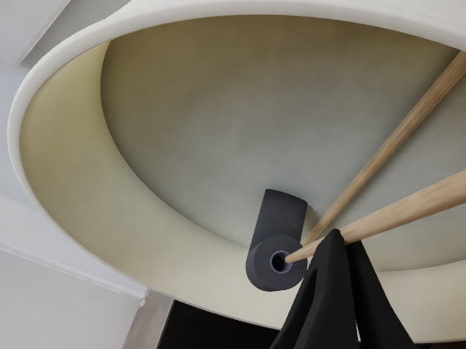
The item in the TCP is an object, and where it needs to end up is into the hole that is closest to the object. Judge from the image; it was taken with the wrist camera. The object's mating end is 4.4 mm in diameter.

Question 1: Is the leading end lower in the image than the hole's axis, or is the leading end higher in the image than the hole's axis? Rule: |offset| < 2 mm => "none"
none
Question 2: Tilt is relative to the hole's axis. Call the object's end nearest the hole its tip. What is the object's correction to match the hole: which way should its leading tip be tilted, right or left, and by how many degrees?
Right, 3.8 degrees
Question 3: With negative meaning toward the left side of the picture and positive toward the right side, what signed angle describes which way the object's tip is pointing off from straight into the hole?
-3.8°
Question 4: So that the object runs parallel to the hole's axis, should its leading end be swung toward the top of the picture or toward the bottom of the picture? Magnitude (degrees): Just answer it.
1.9 degrees up
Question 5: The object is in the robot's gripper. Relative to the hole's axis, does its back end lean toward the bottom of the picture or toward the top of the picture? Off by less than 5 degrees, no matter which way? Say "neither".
neither
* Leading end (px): (287, 259)
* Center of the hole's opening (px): (281, 261)
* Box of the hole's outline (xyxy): [271, 252, 290, 271]
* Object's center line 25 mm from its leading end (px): (304, 252)
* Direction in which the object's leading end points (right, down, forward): [-0.40, 0.26, 0.88]
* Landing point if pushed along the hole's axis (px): (281, 262)
